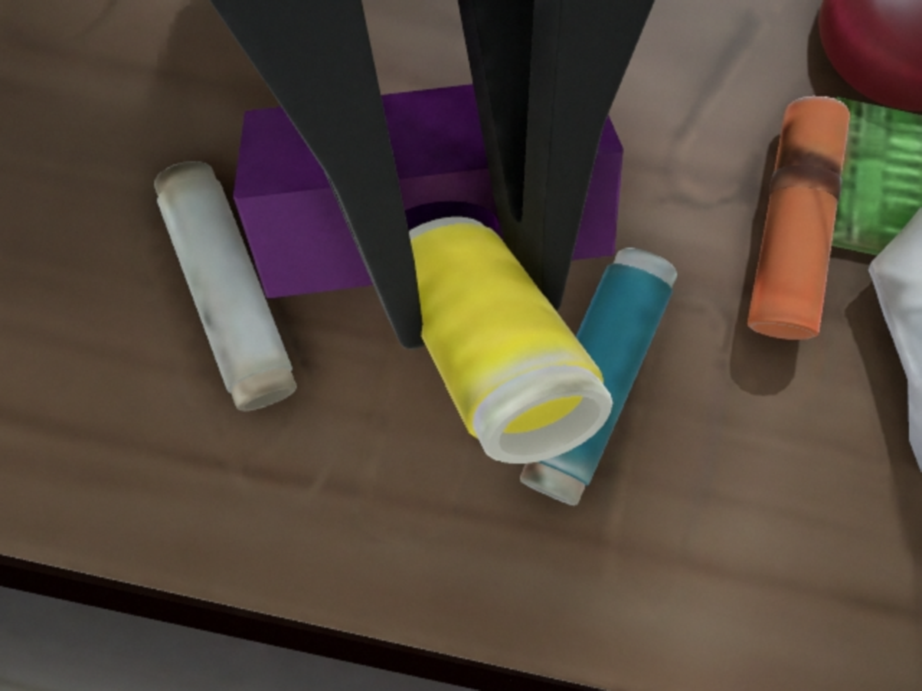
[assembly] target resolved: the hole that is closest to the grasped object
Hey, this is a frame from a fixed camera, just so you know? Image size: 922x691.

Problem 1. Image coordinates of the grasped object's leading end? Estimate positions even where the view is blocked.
(438, 245)
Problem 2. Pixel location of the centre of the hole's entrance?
(440, 230)
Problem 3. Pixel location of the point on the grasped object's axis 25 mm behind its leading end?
(481, 311)
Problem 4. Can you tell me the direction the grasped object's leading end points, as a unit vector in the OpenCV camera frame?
[-0.29, -0.52, 0.80]
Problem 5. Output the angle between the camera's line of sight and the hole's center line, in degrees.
39 degrees
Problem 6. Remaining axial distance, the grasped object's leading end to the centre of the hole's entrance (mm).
4.3 mm
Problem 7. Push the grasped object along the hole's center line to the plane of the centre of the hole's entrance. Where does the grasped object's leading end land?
(436, 230)
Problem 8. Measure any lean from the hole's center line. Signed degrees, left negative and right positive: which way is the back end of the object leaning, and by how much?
+12°
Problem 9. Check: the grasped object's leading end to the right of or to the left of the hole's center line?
Left
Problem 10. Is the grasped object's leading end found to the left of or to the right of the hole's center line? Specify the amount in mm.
Left, 0.8 mm
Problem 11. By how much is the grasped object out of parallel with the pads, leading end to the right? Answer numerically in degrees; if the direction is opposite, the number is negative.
-1
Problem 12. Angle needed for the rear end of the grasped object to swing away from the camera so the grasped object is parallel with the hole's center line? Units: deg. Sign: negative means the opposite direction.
12
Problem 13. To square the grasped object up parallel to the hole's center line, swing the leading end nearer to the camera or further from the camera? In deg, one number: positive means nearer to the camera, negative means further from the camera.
12
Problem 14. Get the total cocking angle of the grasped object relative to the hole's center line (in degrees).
17 degrees
